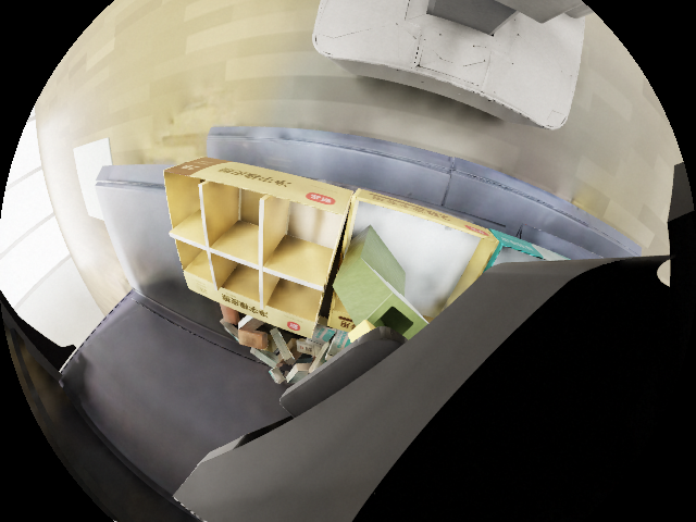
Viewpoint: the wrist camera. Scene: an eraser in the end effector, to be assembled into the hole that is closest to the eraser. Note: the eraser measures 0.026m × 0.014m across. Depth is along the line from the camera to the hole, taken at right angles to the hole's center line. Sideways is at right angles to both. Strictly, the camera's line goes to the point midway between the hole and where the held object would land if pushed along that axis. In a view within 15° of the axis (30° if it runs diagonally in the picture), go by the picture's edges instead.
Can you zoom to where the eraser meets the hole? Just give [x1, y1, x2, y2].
[270, 240, 450, 420]
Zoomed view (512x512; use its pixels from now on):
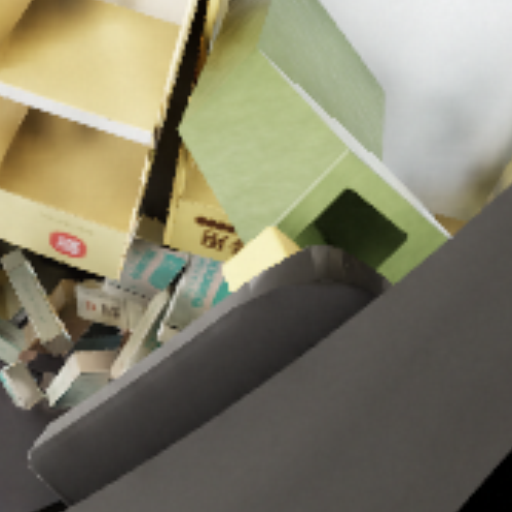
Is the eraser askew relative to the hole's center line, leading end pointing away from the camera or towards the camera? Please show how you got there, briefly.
If it were straight, the eraser would be seen about 51° from end-on
It's seen about 45° from end-on
Its back end leans 51 - 45 = 6° towards the camera, so its leading end points away from the camera
Answer: away
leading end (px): (282, 274)
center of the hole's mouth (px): (354, 239)
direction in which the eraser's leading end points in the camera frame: [-0.25, -0.37, 0.89]
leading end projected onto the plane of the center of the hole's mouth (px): (276, 264)
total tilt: 8°
